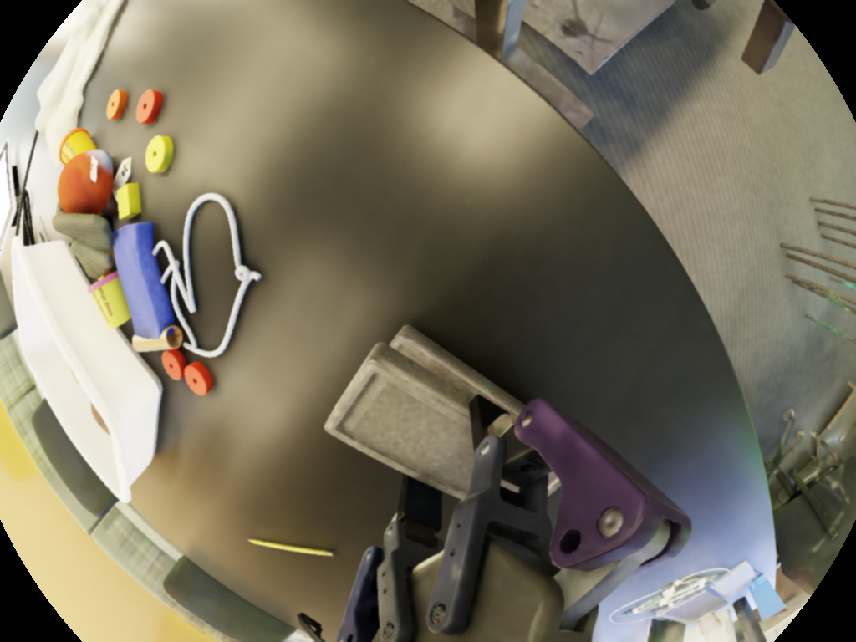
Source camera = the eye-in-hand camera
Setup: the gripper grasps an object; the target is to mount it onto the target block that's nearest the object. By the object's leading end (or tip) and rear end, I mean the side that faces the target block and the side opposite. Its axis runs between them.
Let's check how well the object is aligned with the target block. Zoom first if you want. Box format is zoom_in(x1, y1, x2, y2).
zoom_in(250, 180, 630, 560)
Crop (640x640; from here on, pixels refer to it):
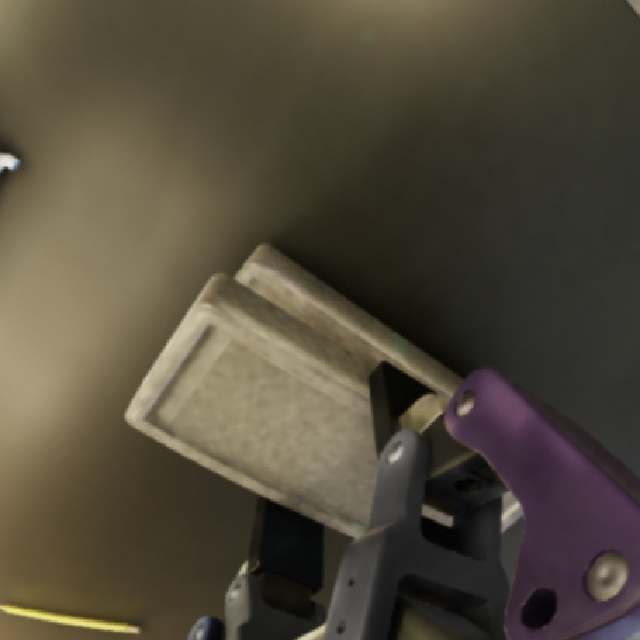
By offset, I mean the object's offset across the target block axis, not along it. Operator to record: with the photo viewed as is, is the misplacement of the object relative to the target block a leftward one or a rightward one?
Leftward
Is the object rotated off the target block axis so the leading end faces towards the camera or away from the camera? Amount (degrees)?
2° away
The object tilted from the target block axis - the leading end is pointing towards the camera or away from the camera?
away
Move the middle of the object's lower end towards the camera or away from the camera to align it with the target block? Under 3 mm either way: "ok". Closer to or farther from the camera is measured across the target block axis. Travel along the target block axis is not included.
away
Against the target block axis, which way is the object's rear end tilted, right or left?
right
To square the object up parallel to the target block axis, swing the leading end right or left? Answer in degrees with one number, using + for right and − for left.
7
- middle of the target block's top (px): (352, 398)
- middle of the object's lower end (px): (344, 419)
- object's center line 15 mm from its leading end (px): (346, 448)
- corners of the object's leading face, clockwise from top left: (220, 268), (516, 446), (433, 521), (149, 374)
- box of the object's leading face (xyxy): [149, 268, 516, 521]
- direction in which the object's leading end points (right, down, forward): [0.02, -0.32, 0.95]
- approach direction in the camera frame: [0.16, -0.34, 0.93]
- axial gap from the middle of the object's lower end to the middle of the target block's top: 0.0251 m
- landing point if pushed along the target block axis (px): (350, 377)
